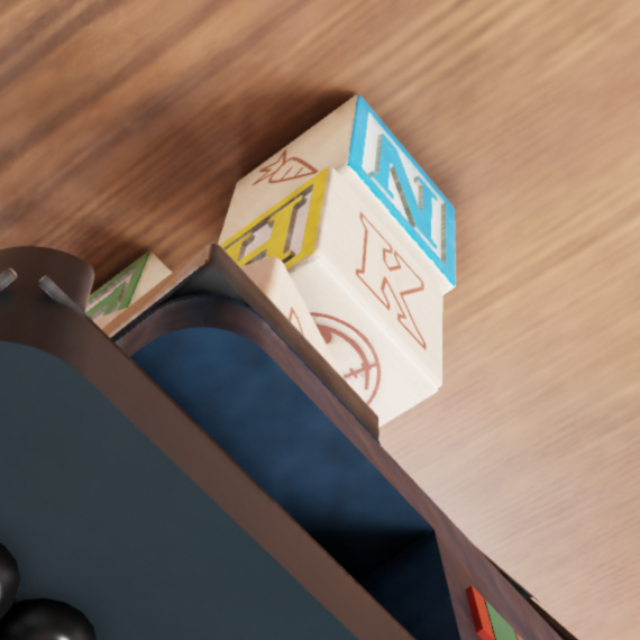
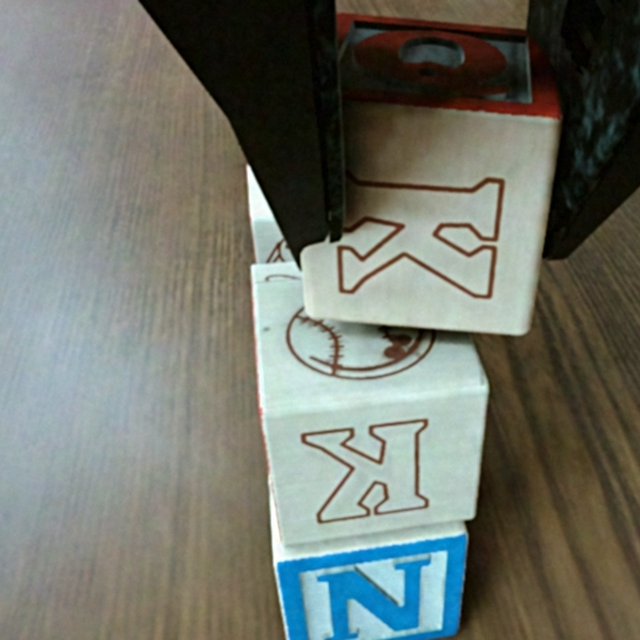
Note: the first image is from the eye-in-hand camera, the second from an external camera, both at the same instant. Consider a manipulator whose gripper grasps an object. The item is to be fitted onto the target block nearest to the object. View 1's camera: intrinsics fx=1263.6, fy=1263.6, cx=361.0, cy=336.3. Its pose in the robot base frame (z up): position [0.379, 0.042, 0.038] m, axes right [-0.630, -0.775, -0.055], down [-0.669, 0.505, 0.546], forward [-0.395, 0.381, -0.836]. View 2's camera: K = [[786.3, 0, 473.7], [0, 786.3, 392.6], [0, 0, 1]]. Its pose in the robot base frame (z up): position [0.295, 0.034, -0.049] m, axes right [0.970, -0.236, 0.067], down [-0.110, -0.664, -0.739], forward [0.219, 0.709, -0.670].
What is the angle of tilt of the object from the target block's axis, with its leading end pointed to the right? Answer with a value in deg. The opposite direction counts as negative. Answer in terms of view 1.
1
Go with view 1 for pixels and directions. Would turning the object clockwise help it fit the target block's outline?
No.
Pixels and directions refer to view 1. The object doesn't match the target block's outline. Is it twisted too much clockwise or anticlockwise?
clockwise
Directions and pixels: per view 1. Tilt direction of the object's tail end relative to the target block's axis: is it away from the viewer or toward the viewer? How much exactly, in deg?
0 degrees
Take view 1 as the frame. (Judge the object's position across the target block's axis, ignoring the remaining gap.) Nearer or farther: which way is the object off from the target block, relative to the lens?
Nearer
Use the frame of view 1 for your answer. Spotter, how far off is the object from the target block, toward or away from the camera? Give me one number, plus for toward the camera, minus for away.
+2 mm
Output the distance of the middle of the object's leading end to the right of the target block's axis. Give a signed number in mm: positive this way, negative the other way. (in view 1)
-11
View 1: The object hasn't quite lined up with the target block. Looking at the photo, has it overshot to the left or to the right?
It has overshot to the left.
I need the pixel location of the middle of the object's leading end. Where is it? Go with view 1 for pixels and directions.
(231, 367)
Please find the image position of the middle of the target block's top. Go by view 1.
(305, 372)
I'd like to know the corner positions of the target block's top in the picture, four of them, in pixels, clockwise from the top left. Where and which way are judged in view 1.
(165, 354), (315, 250), (445, 390), (297, 480)
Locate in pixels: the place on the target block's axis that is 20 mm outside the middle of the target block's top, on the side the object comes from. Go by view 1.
(292, 455)
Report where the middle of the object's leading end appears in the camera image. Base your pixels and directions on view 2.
(425, 268)
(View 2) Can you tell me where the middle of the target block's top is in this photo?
(363, 327)
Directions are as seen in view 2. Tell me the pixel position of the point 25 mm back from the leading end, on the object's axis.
(433, 96)
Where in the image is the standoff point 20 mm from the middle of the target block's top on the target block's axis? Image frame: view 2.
(358, 201)
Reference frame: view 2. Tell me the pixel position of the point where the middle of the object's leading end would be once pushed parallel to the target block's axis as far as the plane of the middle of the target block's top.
(424, 301)
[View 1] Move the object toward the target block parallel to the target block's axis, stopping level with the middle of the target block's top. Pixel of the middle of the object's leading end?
(236, 345)
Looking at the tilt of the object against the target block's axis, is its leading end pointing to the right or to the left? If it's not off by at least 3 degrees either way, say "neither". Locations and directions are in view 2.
neither
